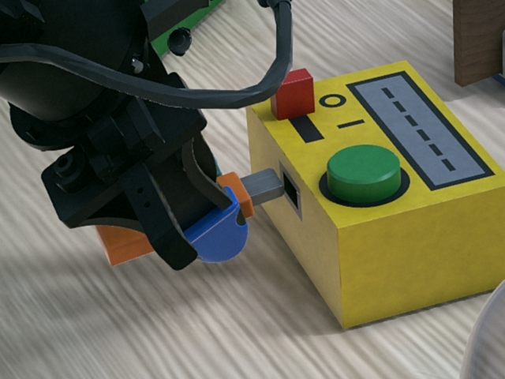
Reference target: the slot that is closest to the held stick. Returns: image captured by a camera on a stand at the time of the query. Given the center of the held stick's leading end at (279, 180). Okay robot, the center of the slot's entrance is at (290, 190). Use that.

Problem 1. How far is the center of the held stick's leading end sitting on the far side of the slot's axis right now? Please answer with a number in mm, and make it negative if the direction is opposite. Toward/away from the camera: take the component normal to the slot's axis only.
-0.6

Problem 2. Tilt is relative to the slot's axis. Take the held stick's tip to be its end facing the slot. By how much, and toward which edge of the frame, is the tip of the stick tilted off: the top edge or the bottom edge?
6° toward the top edge

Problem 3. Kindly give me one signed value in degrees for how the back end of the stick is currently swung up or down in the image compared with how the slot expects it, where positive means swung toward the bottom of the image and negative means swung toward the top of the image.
+6°

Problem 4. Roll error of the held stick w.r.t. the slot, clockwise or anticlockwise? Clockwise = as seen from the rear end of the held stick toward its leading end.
clockwise

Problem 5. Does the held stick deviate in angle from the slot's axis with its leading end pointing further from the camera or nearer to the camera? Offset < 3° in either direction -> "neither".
nearer

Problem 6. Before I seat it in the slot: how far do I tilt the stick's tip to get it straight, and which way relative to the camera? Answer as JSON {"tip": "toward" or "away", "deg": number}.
{"tip": "away", "deg": 5}

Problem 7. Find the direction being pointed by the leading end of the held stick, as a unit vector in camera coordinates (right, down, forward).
[0.93, -0.33, 0.16]

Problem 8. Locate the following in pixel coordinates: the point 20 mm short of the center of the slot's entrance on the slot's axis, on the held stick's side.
(241, 202)

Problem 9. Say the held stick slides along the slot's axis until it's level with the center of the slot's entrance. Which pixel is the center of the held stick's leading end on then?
(288, 178)

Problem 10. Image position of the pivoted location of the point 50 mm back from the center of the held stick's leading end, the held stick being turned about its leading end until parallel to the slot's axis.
(154, 211)

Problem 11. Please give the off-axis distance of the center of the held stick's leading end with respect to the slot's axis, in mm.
4.7 mm
